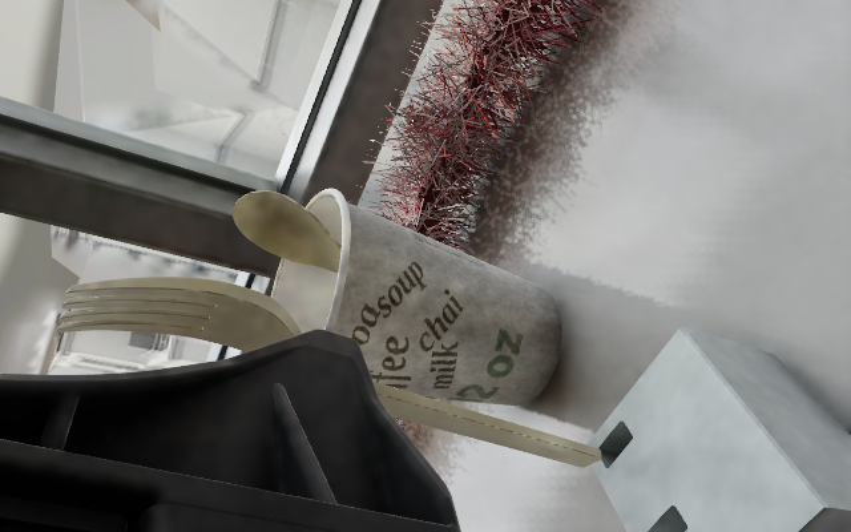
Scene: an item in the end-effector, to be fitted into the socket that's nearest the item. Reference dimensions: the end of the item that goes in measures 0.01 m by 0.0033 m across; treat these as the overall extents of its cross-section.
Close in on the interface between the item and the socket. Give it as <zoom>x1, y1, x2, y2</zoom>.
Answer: <zoom>480, 352, 660, 532</zoom>
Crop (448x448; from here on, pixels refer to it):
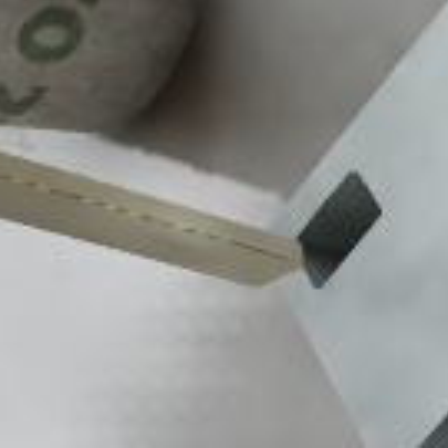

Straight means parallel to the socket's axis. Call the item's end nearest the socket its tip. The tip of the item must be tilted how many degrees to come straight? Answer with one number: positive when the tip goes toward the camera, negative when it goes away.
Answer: -3°

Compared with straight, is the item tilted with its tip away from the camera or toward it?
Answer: It's tilted with its tip toward the camera.

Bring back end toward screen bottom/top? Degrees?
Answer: Toward screen bottom, 5°

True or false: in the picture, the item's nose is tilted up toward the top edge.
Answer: False

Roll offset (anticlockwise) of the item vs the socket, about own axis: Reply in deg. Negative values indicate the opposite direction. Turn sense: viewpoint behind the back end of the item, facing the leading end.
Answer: -24

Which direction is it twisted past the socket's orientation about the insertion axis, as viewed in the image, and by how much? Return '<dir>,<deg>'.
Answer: clockwise,24

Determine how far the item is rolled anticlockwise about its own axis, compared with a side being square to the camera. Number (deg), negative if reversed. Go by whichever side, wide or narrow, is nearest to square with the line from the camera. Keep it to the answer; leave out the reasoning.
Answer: 28

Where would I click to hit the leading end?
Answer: (279, 265)

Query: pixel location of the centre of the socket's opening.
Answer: (335, 228)

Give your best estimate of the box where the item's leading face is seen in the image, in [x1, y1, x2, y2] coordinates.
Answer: [252, 240, 307, 289]

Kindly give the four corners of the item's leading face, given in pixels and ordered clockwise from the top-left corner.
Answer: (252, 264), (304, 240), (307, 265), (254, 289)

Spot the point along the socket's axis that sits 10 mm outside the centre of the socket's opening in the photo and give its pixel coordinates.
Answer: (272, 217)

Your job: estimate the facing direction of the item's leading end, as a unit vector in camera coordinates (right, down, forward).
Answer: [0.87, 0.33, 0.36]

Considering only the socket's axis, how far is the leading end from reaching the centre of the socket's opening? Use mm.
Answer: 8.0 mm

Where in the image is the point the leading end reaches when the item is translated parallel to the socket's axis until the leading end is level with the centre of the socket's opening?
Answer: (329, 273)
